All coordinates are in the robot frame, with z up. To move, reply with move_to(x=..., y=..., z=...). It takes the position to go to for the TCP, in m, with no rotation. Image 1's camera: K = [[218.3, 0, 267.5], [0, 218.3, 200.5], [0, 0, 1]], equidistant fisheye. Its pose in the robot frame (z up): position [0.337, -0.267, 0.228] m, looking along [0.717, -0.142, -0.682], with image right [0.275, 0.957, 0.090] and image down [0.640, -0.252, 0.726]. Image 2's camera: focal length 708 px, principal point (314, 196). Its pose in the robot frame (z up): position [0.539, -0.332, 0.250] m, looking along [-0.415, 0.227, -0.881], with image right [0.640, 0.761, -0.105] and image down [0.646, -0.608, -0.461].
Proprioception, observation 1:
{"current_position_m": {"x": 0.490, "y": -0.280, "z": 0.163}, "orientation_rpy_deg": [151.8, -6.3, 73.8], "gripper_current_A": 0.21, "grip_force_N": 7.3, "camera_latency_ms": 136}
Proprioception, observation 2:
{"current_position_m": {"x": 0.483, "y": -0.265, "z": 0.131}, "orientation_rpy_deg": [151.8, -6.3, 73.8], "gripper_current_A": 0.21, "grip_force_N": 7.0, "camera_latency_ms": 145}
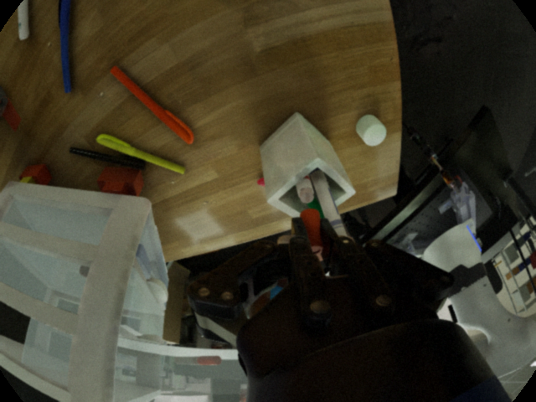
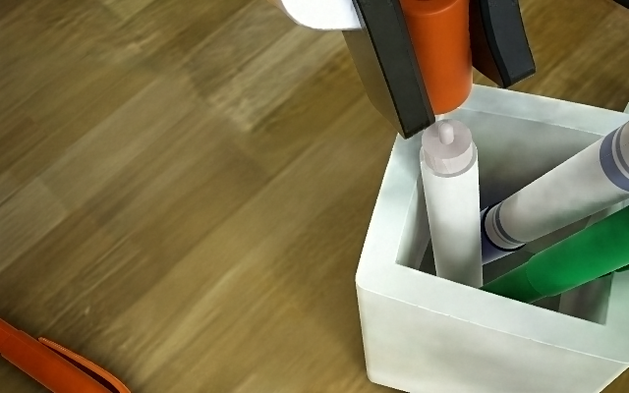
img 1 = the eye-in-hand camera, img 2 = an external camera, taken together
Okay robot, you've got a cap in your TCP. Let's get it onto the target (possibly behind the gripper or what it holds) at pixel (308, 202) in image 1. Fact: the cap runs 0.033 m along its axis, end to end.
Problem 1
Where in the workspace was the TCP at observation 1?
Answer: {"x": 0.490, "y": -0.280, "z": 0.163}

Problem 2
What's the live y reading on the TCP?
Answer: -0.265 m

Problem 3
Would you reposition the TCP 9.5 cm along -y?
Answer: move_to(x=0.483, y=-0.360, z=0.131)

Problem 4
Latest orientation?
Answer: [151.8, -6.3, 73.8]
